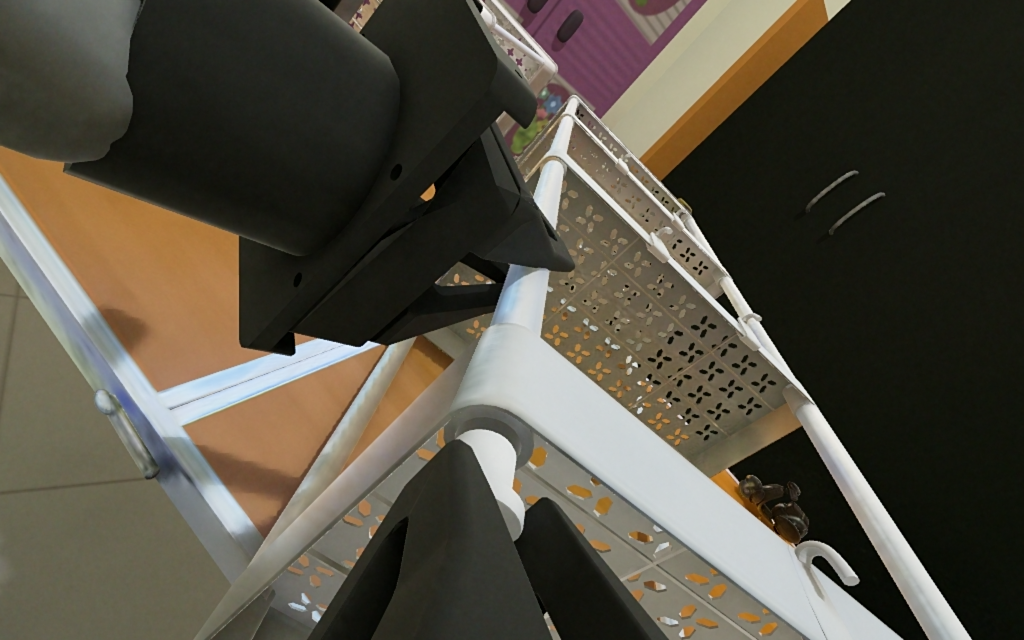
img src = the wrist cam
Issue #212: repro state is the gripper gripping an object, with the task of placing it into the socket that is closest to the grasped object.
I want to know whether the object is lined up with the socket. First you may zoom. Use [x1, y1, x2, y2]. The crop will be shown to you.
[400, 390, 530, 520]
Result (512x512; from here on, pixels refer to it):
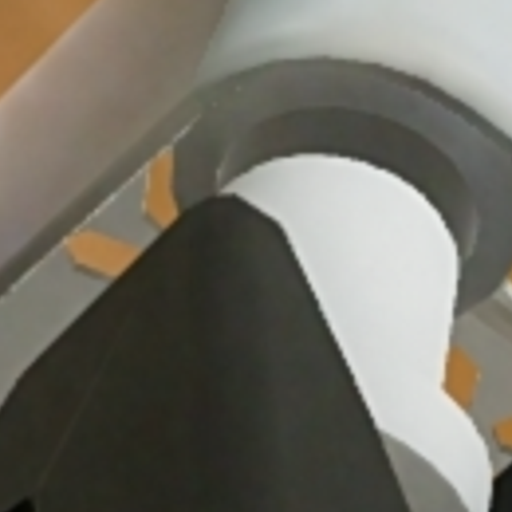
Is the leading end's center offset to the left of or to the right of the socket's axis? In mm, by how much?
0.3 mm left
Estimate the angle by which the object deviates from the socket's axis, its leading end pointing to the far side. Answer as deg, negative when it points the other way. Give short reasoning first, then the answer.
If it were straight, the object would be seen about 47° from end-on
It's seen about 51° from end-on
Its back end leans 51 - 47 = 4° to the far side, so its leading end points to the near side
Answer: -4
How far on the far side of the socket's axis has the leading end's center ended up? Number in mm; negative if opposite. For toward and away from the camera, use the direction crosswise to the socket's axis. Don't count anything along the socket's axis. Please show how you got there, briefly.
Leading end at (333, 237), socket at (345, 209)
Gap along the axis ≈ 2.6 mm
Pushed straight in, it lands at (342, 200)
Its miss has a component of 7.9 px to the near side
Scale that way ≈ 13.99 px/mm
Offset = 7.9 / 13.99 = 0.6 mm
Answer: -0.6
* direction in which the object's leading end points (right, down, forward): [0.13, -0.56, 0.82]
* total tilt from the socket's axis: 4 degrees
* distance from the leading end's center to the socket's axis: 0.6 mm
